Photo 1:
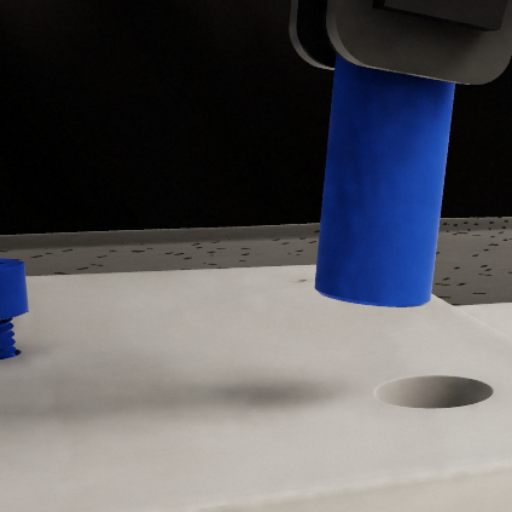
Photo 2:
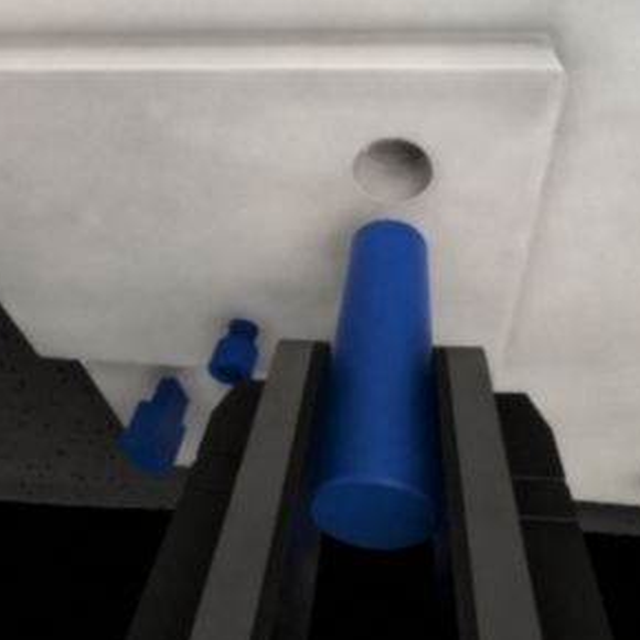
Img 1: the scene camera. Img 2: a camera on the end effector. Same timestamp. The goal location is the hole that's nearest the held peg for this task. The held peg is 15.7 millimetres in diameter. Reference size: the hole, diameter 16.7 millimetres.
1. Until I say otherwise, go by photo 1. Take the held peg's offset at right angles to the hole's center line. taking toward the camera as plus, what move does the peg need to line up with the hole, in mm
-2.4 mm
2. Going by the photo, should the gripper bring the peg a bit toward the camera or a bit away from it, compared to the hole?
A bit away from the camera, 2.4 mm.
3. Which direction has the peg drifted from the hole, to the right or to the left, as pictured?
It has drifted to the left.
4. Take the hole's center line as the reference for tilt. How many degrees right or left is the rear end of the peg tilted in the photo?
7° right.
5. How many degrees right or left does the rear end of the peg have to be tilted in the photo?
7° left.
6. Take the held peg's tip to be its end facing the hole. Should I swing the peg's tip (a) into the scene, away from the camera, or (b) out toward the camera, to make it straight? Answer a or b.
a
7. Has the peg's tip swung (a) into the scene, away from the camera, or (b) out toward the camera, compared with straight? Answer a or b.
b
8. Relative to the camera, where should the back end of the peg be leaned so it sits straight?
Toward the camera
